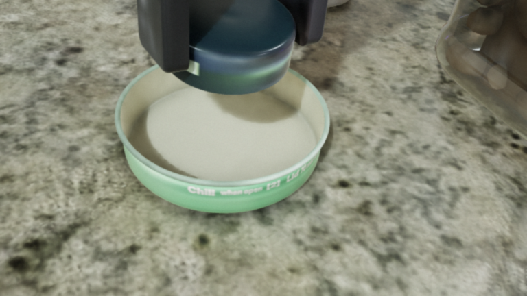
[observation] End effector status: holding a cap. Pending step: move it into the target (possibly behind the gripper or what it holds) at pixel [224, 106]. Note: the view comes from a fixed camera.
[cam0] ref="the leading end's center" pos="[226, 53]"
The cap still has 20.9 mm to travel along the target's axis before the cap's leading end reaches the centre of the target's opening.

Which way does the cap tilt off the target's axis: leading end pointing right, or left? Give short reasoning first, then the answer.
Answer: Leading end at [226, 53]
10 mm back along its center line: [228, 25]
If it were straight, that would be at [227, 24]
The difference has a component of 1.8 px right
At about 3.36 px/mm, that's 1.8 / 3.36 = 0.5 mm
Its top leans asin(0.5 / 10) = 3° that way, so its leading end points left
=> left
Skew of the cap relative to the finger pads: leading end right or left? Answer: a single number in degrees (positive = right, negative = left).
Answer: 2
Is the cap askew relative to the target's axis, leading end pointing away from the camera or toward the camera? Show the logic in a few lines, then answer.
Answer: Leading end at [226, 53]
10 mm back along its center line: [228, 25]
If it were straight, that would be at [227, 24]
The difference has a component of 1.4 px toward the camera
At about 1.6 px/mm, that's 1.4 / 1.6 = 0.9 mm
Its top leans asin(0.9 / 10) = 5° that way, so its leading end points away from the camera
=> away
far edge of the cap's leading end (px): [227, 18]
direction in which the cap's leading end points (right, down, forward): [-0.13, 0.67, 0.73]
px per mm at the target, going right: 2.9
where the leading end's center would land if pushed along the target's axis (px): [225, 106]
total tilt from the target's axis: 6 degrees
